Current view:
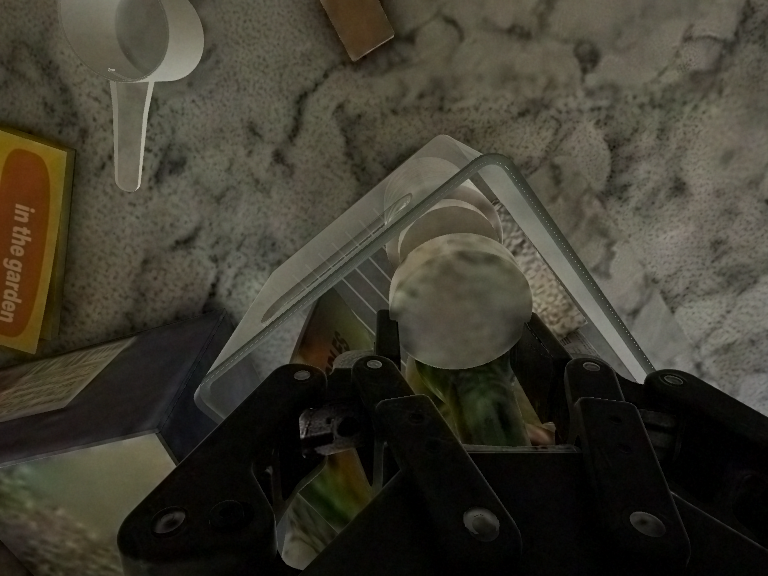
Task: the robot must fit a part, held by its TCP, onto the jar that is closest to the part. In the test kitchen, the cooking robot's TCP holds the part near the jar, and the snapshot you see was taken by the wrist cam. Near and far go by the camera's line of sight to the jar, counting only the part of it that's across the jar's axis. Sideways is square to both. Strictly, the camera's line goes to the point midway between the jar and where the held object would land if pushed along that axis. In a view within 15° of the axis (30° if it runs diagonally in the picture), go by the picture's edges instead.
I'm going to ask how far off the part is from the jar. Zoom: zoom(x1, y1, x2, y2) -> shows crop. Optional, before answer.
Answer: zoom(330, 120, 580, 370)
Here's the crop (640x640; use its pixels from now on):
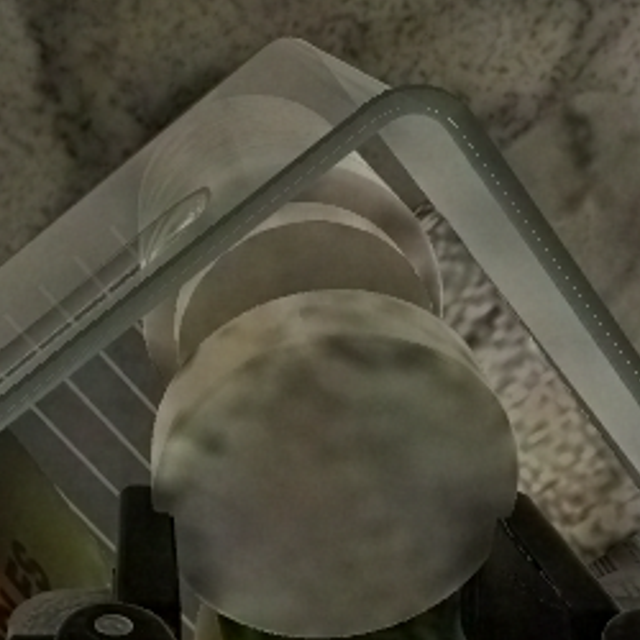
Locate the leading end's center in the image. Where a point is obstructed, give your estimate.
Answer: [321, 444]
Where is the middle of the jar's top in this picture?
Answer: [307, 348]
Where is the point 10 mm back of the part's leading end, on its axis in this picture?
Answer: [332, 483]
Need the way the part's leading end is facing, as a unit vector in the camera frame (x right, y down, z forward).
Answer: [-0.01, -0.50, 0.87]
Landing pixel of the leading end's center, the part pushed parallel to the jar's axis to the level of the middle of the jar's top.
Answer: [294, 369]
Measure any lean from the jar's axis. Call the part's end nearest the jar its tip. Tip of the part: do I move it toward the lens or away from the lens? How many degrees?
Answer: Away from the lens, 6°
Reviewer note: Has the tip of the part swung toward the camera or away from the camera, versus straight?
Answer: The tip has swung 6° toward the camera.
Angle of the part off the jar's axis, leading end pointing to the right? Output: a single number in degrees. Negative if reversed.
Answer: +3
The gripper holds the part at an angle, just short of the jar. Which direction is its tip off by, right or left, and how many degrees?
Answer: Right, 3 degrees
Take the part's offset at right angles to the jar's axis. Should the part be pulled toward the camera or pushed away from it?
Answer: pulled
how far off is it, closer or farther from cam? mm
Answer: farther, 2.6 mm
